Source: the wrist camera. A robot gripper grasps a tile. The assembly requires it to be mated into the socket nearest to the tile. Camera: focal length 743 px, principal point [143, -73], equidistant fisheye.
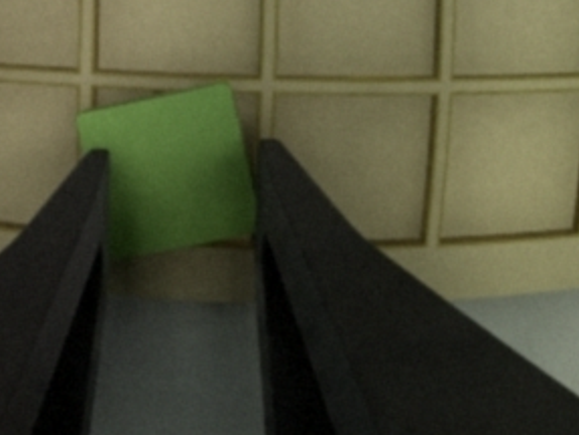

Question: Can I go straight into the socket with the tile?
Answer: Not yet. Twist the tile 14.6 degrees clockwise, as seen from its back end. Then push it straight in.

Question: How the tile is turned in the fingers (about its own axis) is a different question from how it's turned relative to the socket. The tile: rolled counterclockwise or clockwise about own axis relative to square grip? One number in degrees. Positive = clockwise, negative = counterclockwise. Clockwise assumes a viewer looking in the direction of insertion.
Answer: -13.7

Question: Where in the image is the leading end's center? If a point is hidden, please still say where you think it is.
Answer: [170, 168]

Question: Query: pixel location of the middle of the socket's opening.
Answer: [172, 169]

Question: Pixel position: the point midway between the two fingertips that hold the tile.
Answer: [182, 174]

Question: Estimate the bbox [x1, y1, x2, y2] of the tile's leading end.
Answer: [78, 77, 262, 252]

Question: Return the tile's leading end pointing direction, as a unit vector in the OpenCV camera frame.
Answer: [0.11, 0.09, 0.99]

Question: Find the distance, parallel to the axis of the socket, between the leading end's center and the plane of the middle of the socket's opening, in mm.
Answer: 0.9 mm

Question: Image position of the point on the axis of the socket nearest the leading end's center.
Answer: [172, 170]
